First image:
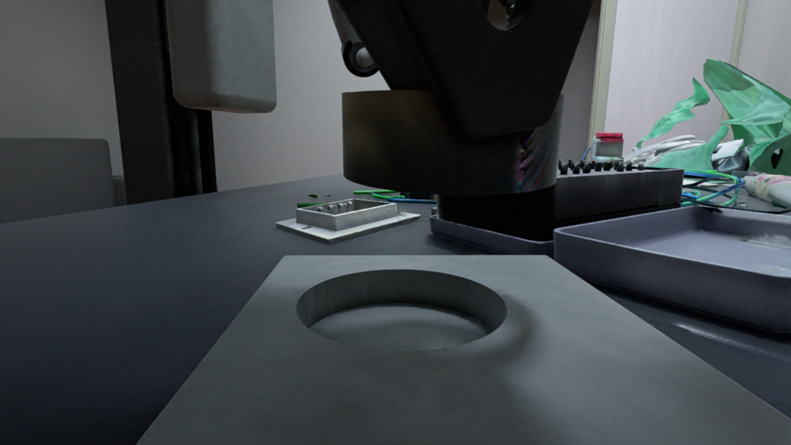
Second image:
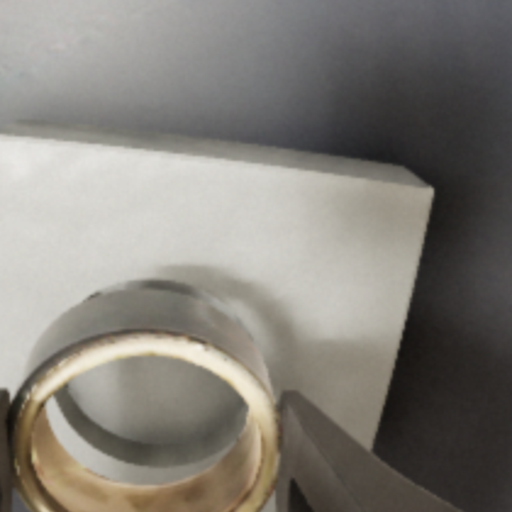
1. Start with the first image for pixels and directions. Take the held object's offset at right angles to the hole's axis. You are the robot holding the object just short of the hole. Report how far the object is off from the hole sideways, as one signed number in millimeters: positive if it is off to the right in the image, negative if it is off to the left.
+9.5 mm
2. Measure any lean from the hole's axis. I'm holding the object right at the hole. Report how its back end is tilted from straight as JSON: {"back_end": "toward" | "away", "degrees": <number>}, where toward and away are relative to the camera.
{"back_end": "toward", "degrees": 5}
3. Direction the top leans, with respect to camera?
Toward the camera.
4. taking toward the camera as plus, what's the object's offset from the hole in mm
-1.9 mm
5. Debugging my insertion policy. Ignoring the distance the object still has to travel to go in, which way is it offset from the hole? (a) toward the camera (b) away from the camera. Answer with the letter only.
b
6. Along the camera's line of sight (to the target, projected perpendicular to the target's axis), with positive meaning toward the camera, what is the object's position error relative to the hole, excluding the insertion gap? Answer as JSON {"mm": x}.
{"mm": -1.9}
